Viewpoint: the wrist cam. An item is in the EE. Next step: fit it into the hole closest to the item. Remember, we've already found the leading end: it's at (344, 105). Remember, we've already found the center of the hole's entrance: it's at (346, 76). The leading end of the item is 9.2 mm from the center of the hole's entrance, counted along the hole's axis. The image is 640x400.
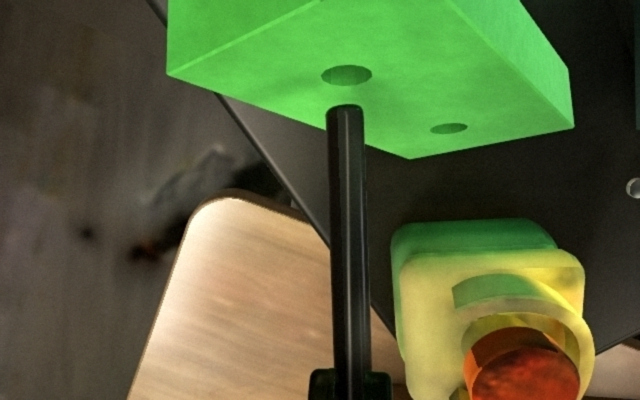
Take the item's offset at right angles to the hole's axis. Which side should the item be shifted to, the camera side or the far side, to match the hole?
The far side, 2.9 mm.

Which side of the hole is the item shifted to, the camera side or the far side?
The camera side, 2.9 mm.

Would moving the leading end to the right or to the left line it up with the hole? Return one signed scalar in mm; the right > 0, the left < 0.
0.8

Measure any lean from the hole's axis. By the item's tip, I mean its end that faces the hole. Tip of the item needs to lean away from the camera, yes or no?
Yes
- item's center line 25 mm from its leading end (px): (348, 204)
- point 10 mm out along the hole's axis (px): (347, 112)
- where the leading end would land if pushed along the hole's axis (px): (343, 71)
